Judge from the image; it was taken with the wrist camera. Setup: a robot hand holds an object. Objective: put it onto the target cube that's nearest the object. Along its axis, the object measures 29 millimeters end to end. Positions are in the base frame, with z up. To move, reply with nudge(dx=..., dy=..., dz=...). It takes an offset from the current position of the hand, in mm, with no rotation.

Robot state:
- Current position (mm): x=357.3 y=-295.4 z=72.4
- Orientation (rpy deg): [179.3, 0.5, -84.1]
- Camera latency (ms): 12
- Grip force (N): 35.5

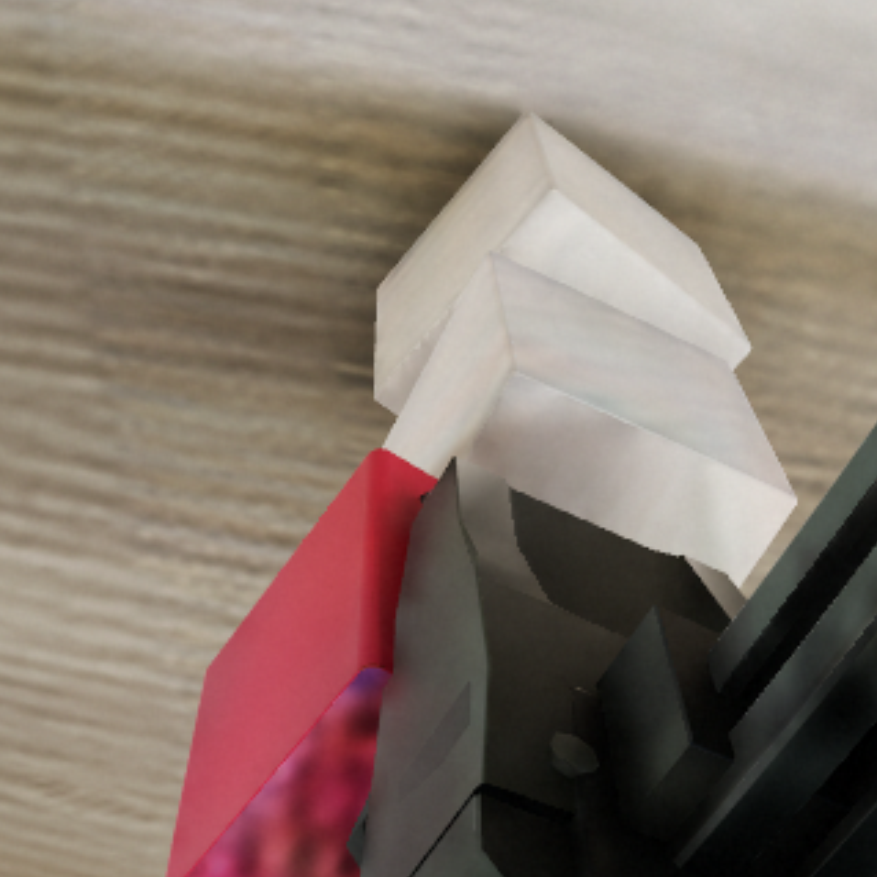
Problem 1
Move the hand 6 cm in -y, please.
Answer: nudge(dx=0.0, dy=-60.0, dz=0.0)
